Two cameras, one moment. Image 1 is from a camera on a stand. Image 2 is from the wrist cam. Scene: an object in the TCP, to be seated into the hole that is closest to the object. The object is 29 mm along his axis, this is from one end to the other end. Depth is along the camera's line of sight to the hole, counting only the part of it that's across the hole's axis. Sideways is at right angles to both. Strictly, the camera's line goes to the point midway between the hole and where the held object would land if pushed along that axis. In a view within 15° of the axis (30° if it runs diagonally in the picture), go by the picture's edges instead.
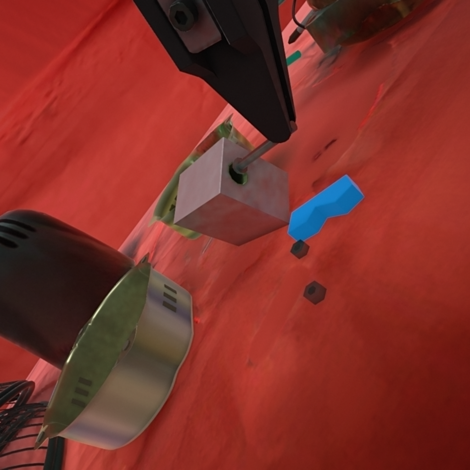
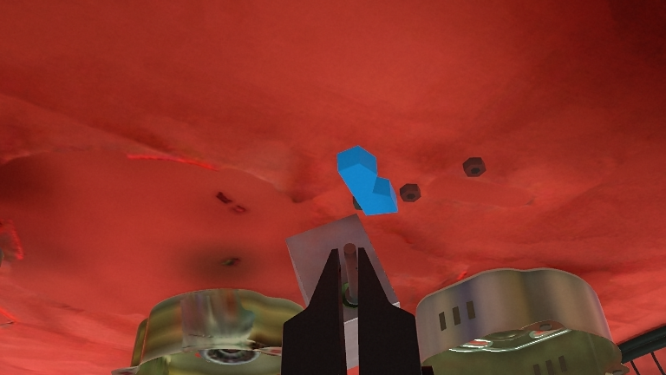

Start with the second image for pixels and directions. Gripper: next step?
Move the object 2.4 mm to the far side. Then slide it straight in.
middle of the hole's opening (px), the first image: [238, 173]
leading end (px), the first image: [237, 168]
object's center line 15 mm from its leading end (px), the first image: [263, 148]
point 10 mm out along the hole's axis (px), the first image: [255, 161]
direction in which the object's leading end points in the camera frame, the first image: [-0.60, 0.30, 0.75]
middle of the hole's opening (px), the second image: [353, 294]
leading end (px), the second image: [355, 297]
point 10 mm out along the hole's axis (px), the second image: [351, 278]
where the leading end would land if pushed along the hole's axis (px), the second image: [356, 301]
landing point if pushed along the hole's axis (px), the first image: [233, 171]
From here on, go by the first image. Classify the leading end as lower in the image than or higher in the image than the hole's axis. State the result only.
higher
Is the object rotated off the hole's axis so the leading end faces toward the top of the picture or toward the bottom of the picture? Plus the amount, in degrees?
1° down
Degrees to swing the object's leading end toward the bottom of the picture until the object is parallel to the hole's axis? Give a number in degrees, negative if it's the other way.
-1
